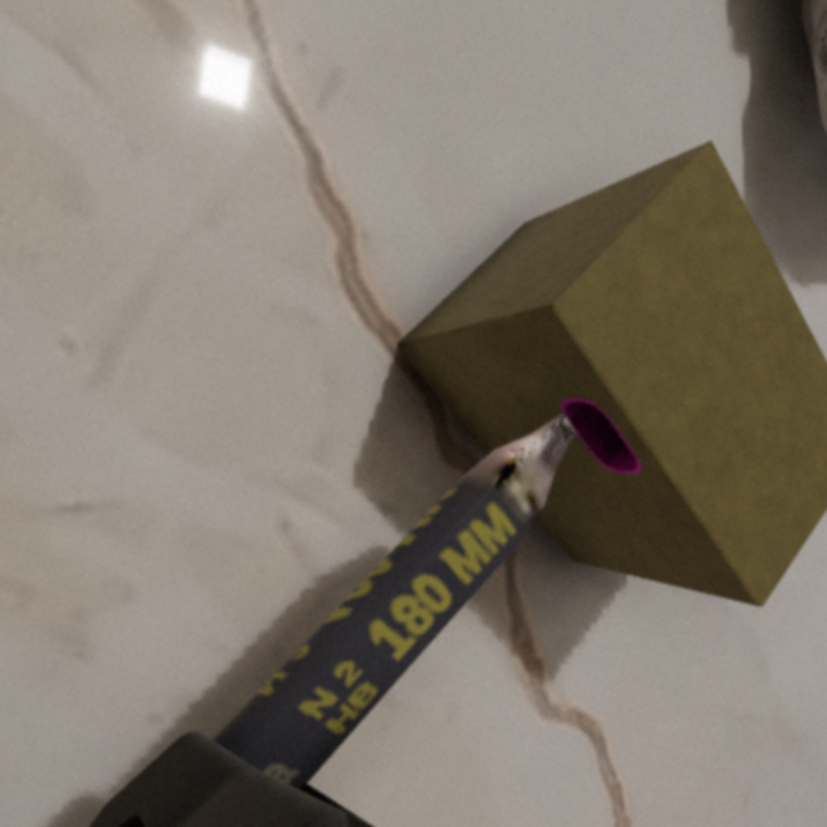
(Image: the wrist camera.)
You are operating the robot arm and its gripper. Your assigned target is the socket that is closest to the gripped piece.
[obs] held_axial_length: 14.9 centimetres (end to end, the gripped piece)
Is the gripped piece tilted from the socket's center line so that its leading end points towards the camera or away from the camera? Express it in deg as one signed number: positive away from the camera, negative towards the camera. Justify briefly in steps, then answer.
If it were straight, the gripped piece would be seen about 64° from end-on
It's seen about 65° from end-on
Its rear end leans 65 - 64 = 1° away from the camera, so its leading end points towards the camera
Answer: -1

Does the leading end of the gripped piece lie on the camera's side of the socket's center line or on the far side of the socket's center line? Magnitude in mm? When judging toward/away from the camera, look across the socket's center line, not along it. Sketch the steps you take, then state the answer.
Leading end at [568, 423], socket at [600, 437]
Gap along the axis ≈ 6.7 mm
Pushed straight in, it lands at [593, 395]
Its miss has a component of 26.8 px towards the camera
Scale that way ≈ 2.85 px/mm
Offset = 26.8 / 2.85 = 9.4 mm
Answer: camera's side, 9.4 mm

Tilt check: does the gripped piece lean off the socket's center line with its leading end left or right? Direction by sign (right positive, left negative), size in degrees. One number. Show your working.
Leading end at [568, 423]
50 mm back along its center line: [342, 670]
If it were straight, that would be at [348, 675]
The difference has a component of 7.7 px left
At about 7.37 px/mm, that's 7.7 / 7.37 = 1.0 mm
Its rear end leans asin(1.0 / 50) = 1° that way, so its leading end points right
Answer: 1

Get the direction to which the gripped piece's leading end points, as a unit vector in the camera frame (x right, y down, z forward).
[0.64, -0.70, 0.32]

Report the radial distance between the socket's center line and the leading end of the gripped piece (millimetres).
10.9 mm
